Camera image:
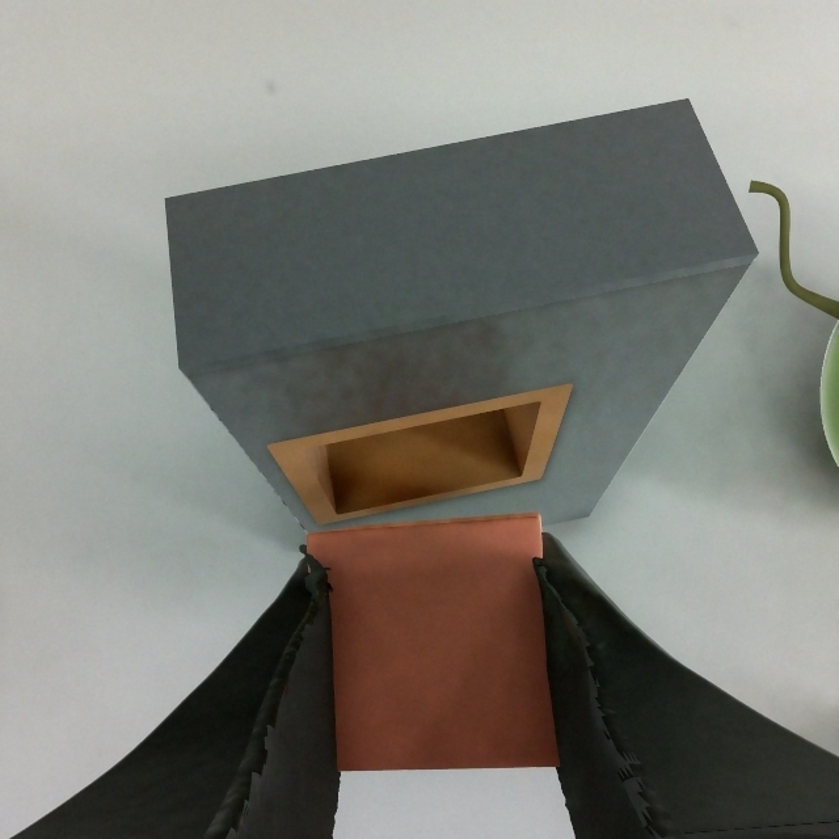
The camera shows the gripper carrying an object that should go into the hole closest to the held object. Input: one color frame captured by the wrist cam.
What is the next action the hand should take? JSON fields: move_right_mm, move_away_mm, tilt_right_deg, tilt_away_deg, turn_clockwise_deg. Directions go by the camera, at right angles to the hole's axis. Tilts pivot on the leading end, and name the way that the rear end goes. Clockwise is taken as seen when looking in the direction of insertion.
{"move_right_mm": 0.5, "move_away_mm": -2.6, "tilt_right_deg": 8, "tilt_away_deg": -16, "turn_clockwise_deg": 9}
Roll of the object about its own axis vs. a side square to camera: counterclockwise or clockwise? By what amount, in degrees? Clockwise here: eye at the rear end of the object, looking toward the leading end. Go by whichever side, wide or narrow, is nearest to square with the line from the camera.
counterclockwise, 8°
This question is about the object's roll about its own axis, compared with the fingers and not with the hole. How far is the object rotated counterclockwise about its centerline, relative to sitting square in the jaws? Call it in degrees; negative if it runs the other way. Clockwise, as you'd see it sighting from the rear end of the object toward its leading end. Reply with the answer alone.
7
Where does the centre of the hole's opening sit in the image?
(426, 465)
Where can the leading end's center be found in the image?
(436, 521)
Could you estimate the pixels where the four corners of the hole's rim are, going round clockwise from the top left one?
(300, 449), (542, 400), (522, 476), (337, 515)
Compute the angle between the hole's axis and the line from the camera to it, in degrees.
71°
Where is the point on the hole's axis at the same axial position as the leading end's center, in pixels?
(437, 516)
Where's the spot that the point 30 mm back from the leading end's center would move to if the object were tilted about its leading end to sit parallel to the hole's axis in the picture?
(476, 708)
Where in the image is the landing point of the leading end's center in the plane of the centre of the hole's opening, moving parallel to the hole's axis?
(425, 470)
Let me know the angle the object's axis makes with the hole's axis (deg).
17°
